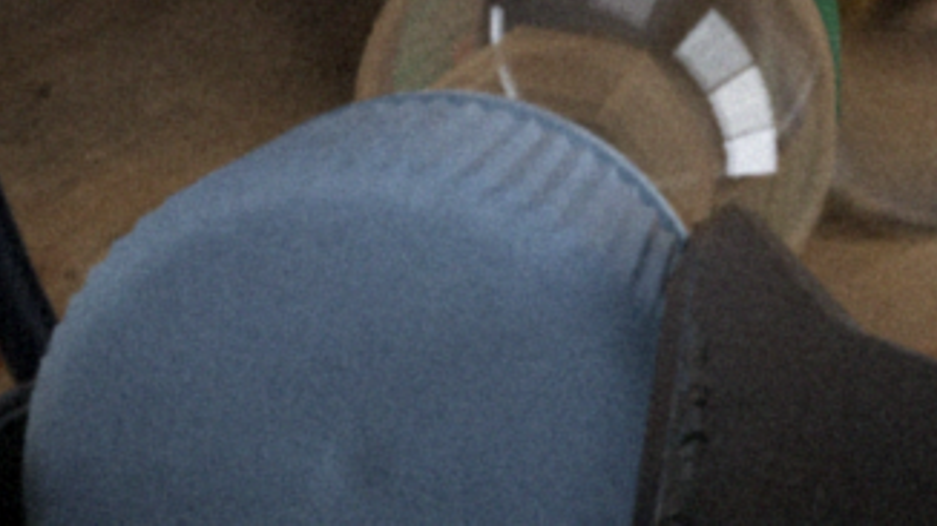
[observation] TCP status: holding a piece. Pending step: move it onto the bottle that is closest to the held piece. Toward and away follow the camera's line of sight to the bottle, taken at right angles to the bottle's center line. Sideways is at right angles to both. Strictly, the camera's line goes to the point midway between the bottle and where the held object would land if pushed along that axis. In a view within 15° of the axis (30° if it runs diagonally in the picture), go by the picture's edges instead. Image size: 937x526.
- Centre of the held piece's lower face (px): x=448, y=360
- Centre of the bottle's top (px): x=505, y=263
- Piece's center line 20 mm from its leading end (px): x=367, y=478
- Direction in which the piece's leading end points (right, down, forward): [0.06, -0.12, 0.99]
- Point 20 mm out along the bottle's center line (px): x=439, y=372
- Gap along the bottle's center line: 0.0180 m
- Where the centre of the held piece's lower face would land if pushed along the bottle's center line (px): x=507, y=264

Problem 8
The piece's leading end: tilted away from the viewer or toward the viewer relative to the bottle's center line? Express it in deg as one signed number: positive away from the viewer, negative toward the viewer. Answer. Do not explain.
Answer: 6

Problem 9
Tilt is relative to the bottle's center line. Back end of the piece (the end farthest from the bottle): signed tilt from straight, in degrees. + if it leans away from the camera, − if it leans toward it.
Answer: -6°
